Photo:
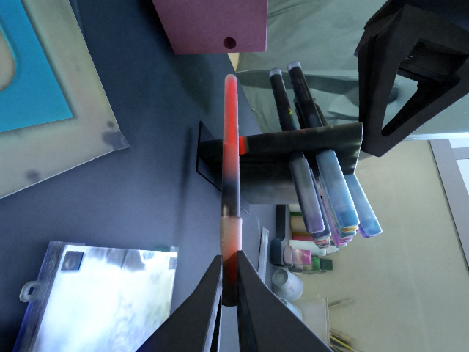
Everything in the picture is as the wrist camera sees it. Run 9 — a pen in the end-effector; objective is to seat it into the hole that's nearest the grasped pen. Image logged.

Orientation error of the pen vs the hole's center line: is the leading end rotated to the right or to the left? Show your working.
Leading end at [230, 77]
50 mm back along its center line: [230, 148]
If it were straight, that would be at [224, 148]
The difference has a component of 6.0 px to the right
At about 1.75 px/mm, that's 6.0 / 1.75 = 3.4 mm
Its rear end leans asin(3.4 / 50) = 4° that way, so its leading end points to the left
Answer: left
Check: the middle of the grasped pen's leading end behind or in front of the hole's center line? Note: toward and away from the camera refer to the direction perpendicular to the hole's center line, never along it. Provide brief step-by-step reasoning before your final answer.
Leading end at [230, 77], hole at [229, 43]
Gap along the axis ≈ 31.0 mm
Pushed straight in, it lands at [234, 40]
Its miss has a component of 3.5 px toward the viewer
Scale that way ≈ 1.27 px/mm
Offset = 3.5 / 1.27 = 2.8 mm
Answer: in front
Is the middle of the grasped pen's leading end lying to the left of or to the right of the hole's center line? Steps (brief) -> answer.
Leading end at [230, 77], hole at [229, 43]
Gap along the axis ≈ 31.0 mm
Pushed straight in, it lands at [234, 40]
Its miss has a component of 4.3 px to the right
Scale that way ≈ 1.45 px/mm
Offset = 4.3 / 1.45 = 3.0 mm
Answer: right
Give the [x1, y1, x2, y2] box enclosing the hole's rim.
[222, 37, 236, 49]
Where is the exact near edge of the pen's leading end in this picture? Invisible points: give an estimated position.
[231, 72]
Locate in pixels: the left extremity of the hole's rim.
[222, 42]
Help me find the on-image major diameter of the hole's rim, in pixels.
14 px
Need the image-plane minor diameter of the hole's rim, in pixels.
12 px
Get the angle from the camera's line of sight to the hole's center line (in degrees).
41°
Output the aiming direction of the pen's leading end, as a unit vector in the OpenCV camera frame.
[0.00, -0.95, 0.32]
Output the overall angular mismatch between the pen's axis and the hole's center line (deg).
4°
